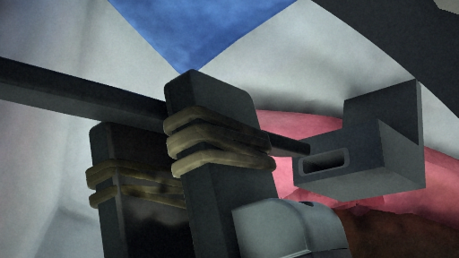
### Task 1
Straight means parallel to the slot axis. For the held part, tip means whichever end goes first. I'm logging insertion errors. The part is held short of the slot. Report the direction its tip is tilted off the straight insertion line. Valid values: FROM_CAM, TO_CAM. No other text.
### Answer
FROM_CAM
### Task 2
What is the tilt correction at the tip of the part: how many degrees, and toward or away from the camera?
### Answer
5° toward the camera
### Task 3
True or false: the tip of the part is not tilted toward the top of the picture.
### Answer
False
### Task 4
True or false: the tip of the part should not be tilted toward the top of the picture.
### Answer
True
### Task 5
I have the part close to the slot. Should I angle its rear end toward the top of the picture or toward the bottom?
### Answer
Top
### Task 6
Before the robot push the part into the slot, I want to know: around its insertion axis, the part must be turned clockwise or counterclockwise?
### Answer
Counterclockwise
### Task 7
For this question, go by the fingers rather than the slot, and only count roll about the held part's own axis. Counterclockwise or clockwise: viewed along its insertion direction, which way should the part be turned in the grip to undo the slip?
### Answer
It should be turned counterclockwise in the grip.
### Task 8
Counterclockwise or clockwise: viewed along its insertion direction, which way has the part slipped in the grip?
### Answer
It has slipped clockwise in the grip.
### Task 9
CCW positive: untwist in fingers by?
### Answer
+20°
